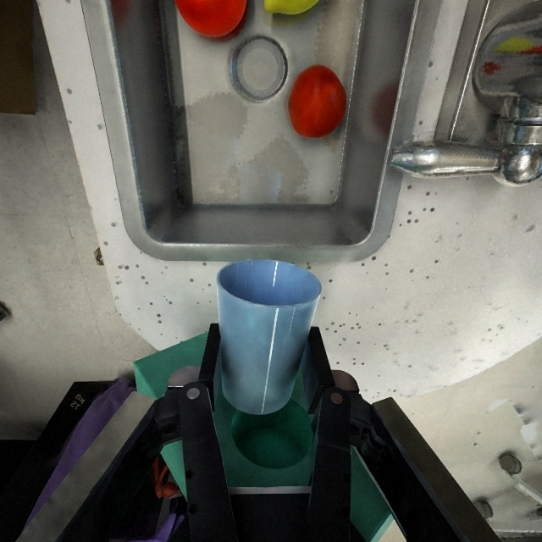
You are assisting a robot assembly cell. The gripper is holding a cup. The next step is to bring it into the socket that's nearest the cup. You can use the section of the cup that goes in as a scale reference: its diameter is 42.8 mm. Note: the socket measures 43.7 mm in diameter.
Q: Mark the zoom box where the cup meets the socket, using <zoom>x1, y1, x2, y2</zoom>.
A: <zoom>90, 260, 370, 540</zoom>
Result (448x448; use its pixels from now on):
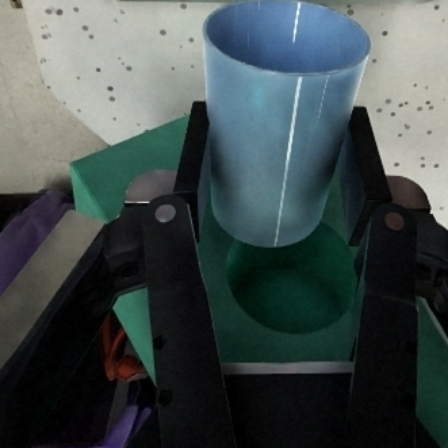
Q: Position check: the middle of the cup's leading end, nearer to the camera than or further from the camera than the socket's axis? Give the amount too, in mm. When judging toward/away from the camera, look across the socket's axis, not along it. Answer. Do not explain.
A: 13 mm further
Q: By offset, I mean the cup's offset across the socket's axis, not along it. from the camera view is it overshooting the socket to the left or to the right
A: to the left
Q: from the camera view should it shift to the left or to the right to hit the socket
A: to the right
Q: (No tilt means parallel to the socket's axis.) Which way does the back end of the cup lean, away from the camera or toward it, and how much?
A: Away from the camera, 4 degrees.
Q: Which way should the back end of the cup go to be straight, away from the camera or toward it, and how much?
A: Toward the camera, 4 degrees.
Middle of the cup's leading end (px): (267, 202)
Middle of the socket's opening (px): (292, 266)
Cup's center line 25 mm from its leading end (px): (274, 144)
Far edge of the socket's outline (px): (298, 213)
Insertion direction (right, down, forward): [-0.11, 0.87, 0.47]
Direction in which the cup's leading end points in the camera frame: [-0.11, 0.90, 0.41]
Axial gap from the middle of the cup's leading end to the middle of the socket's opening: 13 mm
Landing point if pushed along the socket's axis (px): (264, 229)
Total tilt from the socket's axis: 4 deg
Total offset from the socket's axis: 17 mm
